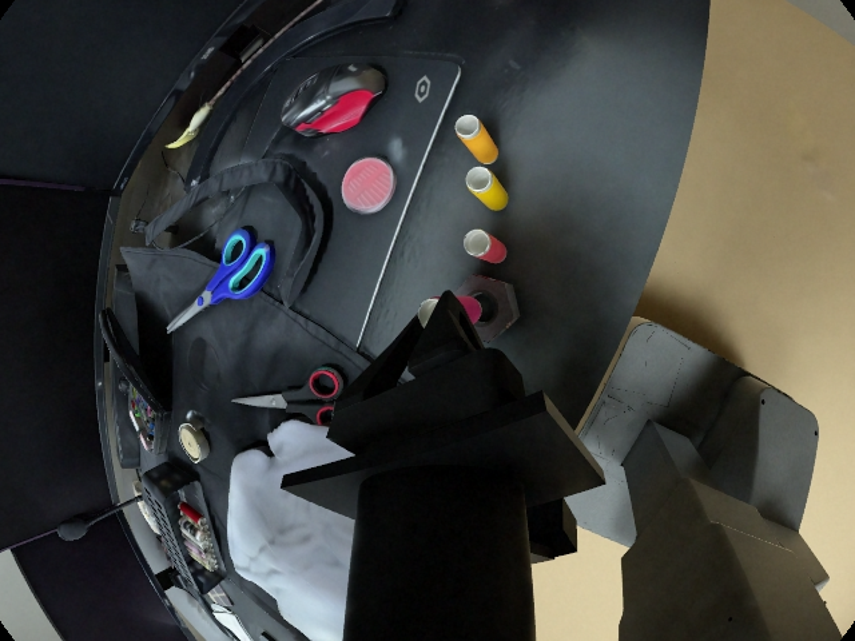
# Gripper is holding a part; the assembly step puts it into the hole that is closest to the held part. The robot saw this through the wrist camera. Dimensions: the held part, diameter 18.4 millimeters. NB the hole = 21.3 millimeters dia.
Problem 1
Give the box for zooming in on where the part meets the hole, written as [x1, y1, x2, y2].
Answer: [410, 230, 550, 370]
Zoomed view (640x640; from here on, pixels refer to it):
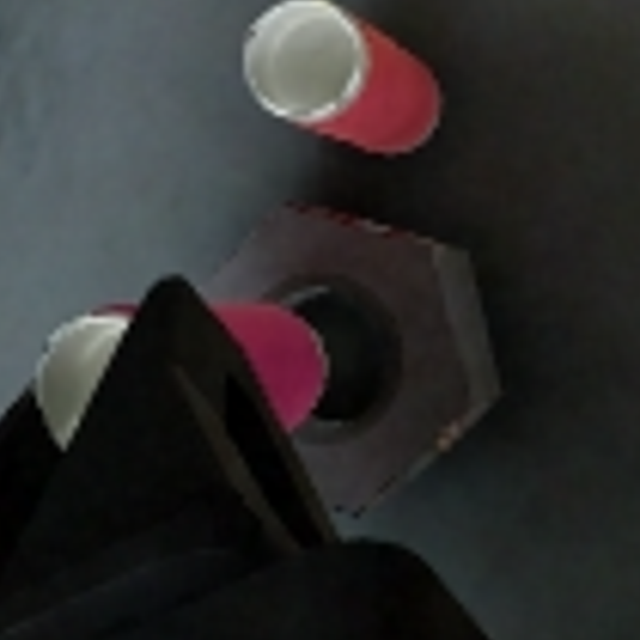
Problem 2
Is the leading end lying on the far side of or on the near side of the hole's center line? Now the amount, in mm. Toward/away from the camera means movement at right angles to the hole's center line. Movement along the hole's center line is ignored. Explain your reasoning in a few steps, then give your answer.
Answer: Leading end at (269, 368), hole at (319, 358)
Gap along the axis ≈ 20.0 mm
Pushed straight in, it lands at (307, 362)
Its miss has a component of 12.5 px to the far side
Scale that way ≈ 6.35 px/mm
Offset = 12.5 / 6.35 = 2.0 mm
=> Far side, 2.0 mm
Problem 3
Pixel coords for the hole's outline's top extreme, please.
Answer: (308, 289)
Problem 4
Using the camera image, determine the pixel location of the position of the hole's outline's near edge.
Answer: (387, 348)
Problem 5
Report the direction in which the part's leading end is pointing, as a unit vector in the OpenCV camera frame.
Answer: [0.42, -0.07, 0.90]
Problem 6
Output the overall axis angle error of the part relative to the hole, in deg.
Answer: 2°
